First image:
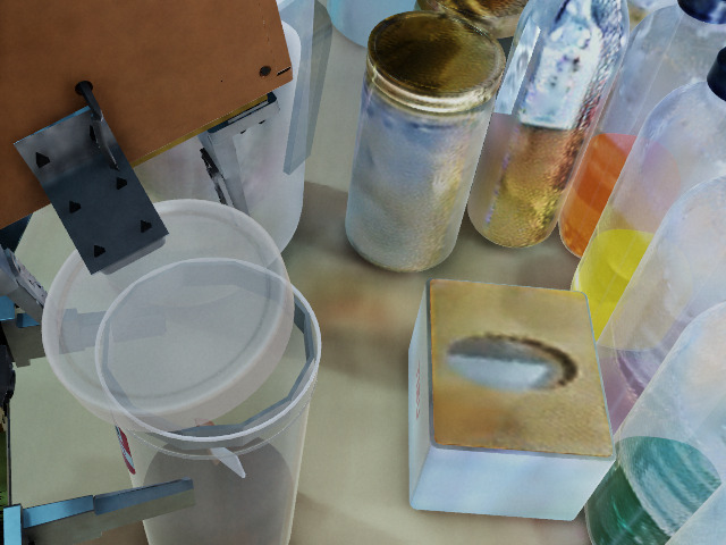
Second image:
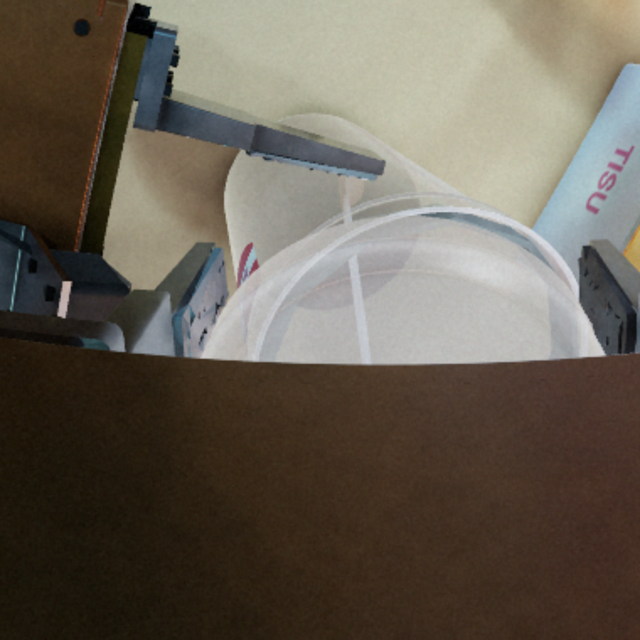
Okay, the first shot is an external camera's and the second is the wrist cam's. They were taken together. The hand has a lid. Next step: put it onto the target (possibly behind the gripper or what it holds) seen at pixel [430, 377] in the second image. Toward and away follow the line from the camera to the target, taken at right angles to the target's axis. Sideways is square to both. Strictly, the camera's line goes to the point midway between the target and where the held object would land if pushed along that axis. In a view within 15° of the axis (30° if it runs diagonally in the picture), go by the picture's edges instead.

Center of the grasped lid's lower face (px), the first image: (176, 319)
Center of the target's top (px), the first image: (209, 339)
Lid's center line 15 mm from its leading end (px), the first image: (164, 300)
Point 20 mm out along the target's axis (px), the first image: (208, 310)
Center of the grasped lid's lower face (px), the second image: (402, 403)
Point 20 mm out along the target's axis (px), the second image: (455, 412)
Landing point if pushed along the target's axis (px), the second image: (384, 372)
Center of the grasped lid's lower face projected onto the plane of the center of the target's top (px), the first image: (178, 344)
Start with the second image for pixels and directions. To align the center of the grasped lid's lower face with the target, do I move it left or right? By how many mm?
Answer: Right, 9.6 mm
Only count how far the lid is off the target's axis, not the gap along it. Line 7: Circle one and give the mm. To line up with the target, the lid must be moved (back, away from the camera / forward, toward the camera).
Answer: Back, away from the camera, 8.8 mm
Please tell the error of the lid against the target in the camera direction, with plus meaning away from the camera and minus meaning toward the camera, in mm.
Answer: -8.8 mm
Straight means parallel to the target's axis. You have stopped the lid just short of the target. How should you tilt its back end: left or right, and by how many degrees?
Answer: Right, 13°
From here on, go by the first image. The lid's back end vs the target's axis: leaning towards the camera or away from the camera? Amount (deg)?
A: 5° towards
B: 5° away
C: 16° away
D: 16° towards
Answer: A
